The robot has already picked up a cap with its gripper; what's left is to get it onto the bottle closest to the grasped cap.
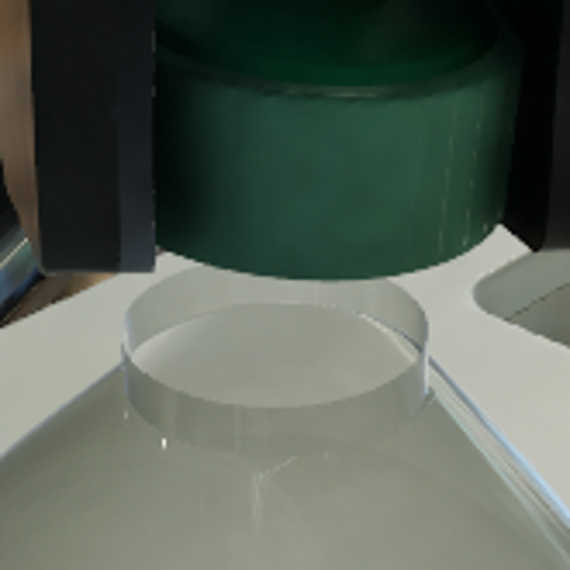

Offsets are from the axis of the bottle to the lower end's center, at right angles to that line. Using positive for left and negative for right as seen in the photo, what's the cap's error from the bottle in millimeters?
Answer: -1.7 mm
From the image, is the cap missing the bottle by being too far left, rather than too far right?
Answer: No
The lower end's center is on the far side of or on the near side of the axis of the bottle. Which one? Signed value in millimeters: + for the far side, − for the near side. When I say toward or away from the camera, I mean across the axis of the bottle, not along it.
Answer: -2.5
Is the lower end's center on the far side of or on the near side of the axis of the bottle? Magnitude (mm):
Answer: 2.5 mm to the near side
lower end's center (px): (296, 180)
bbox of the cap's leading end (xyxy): [82, 93, 504, 283]
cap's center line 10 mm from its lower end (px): (306, 44)
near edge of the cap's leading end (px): (299, 283)
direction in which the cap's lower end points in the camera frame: [-0.11, 0.80, 0.59]
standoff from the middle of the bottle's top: 17.4 mm
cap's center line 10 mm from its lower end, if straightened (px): (295, 43)
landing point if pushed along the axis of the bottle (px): (299, 391)
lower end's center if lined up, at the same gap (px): (272, 165)
